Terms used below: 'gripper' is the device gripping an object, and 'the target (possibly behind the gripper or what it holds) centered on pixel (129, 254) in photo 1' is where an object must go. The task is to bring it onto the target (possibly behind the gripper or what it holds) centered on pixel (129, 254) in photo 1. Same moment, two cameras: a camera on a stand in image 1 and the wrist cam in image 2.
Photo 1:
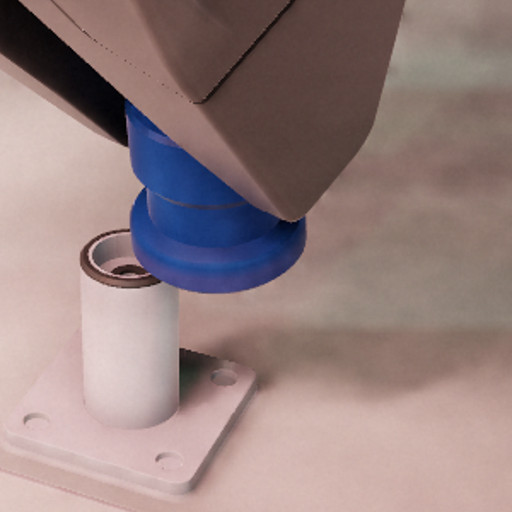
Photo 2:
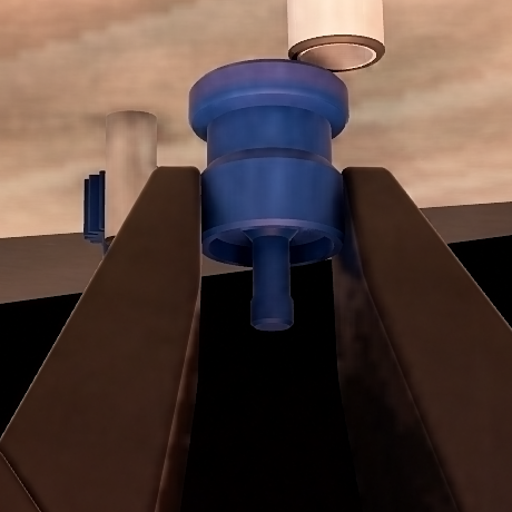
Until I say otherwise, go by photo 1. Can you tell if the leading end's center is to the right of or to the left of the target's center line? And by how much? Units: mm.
Right, 7.4 mm
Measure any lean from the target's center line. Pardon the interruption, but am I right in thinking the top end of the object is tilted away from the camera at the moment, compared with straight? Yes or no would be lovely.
No
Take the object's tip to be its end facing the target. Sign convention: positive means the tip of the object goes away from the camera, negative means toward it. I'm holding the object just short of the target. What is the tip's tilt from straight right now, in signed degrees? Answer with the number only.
5
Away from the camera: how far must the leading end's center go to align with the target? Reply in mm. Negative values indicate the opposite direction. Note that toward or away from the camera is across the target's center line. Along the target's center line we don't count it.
0.1
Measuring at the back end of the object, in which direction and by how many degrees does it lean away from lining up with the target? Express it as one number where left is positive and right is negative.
+4°
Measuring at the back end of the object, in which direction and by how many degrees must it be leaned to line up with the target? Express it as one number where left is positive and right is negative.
-4°
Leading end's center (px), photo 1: (218, 240)
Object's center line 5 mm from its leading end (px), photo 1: (215, 193)
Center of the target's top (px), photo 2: (336, 57)
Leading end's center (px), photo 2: (268, 91)
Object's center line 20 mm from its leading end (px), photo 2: (271, 306)
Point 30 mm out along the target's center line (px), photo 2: (349, 405)
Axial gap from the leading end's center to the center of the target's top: 1.5 mm
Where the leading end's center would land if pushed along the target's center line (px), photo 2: (267, 75)
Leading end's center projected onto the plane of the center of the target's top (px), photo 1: (218, 256)
